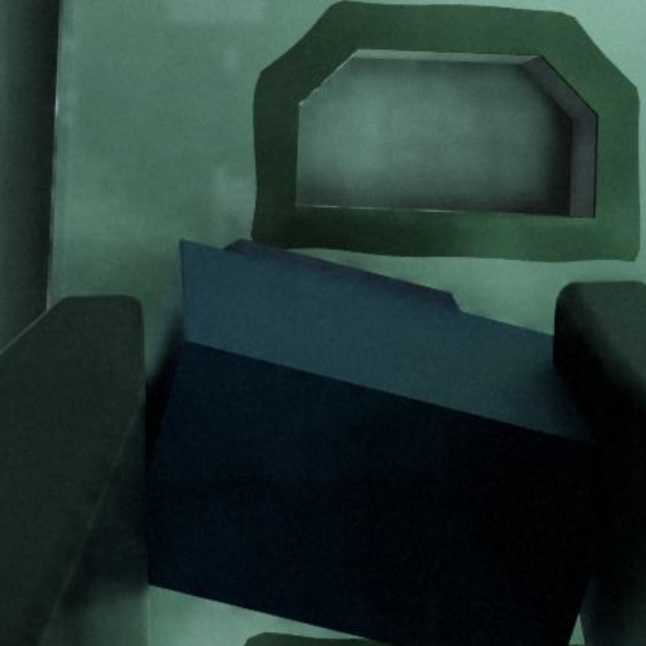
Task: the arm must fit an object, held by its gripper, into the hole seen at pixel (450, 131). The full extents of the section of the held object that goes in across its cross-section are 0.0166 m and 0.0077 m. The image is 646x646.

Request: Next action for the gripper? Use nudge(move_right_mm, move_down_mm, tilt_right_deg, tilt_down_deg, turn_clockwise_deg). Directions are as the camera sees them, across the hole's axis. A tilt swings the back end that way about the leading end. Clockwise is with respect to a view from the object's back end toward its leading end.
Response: nudge(7.9, -11.5, -3, -15, -11)
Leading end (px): [327, 328]
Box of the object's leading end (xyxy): [172, 242, 470, 420]
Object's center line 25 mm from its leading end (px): [370, 501]
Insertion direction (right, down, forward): [0.03, 0.06, 1.00]
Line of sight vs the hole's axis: 5°
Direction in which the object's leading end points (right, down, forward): [-0.02, -0.20, 0.98]

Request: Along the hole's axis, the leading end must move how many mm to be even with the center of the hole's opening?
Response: Can't tell exactly from nearly end-on: roughly 4 to 18 mm. A look from the side would help.
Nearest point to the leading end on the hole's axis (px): [464, 128]
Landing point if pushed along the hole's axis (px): [323, 317]
